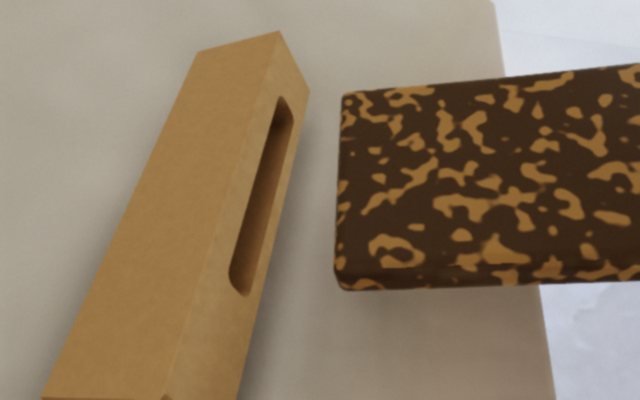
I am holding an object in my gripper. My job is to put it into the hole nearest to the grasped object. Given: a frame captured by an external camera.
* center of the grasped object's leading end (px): (338, 179)
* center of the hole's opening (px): (265, 186)
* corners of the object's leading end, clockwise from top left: (340, 90), (343, 114), (335, 292), (330, 270)
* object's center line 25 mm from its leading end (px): (419, 173)
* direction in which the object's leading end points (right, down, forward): [-0.99, 0.06, 0.15]
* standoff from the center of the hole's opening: 26.3 mm
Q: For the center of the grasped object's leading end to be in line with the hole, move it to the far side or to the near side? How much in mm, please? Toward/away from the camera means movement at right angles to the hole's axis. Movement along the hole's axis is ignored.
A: 1.3 mm to the far side
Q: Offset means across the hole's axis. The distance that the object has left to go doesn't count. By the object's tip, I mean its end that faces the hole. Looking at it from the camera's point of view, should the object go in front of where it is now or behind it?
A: behind
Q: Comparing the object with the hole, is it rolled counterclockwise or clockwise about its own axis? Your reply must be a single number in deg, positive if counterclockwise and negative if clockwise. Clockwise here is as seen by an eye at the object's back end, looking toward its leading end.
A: -2.7
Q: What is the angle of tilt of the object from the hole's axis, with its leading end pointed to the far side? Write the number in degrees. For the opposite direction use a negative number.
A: -13.3
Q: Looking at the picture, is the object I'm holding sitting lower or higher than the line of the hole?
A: lower
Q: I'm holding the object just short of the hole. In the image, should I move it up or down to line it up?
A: up
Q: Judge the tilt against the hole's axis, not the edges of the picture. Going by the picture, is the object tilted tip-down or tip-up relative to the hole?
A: tip-up
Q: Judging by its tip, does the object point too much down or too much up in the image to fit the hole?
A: up
